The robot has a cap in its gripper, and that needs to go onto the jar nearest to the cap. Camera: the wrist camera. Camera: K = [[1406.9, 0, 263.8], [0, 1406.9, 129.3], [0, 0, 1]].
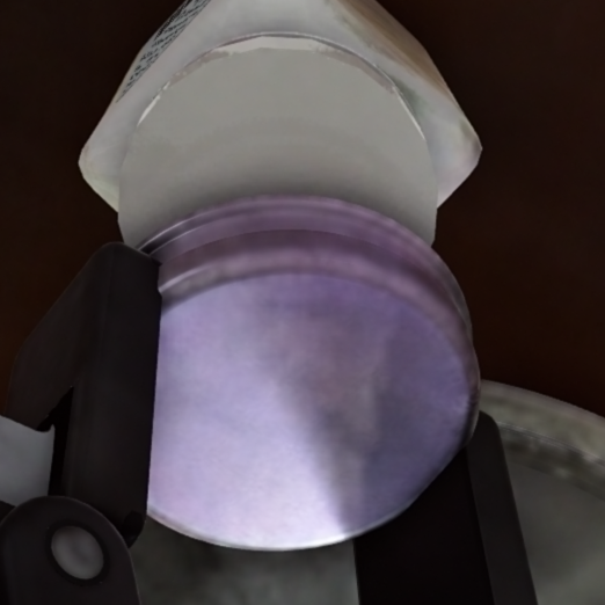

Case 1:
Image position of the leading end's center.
(277, 352)
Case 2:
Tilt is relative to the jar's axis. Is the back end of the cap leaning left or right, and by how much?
Right, 6°
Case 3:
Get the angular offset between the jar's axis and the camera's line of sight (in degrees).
16 degrees
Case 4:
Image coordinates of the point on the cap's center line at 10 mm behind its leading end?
(285, 412)
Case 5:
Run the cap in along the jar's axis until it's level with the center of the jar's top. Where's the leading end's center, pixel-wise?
(277, 316)
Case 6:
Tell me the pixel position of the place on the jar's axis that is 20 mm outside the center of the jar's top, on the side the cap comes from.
(275, 256)
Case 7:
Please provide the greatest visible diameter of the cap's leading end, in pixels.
390 px
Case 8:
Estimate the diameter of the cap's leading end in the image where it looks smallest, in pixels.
300 px
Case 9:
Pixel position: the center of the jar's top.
(277, 205)
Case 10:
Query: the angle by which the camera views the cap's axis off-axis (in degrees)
40 degrees
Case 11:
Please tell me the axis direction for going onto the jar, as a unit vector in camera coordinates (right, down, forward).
[0.02, -0.22, 0.98]
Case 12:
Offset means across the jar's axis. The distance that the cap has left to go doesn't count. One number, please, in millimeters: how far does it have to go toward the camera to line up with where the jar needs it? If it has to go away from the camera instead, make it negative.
+14.0 mm
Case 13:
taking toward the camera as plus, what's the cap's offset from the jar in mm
-14.0 mm
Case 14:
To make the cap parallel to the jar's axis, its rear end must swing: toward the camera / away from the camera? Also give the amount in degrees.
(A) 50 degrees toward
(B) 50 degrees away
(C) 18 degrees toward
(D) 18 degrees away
C
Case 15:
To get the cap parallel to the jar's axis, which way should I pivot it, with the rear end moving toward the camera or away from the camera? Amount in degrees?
toward, 18 degrees
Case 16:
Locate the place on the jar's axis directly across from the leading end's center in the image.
(276, 234)
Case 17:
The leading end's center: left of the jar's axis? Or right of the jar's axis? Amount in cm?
right, 0.04 cm
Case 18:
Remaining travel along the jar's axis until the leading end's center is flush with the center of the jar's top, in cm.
1.20 cm
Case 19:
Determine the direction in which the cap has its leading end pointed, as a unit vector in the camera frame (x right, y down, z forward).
[-0.08, -0.51, 0.85]
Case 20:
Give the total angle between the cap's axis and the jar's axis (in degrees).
19 degrees
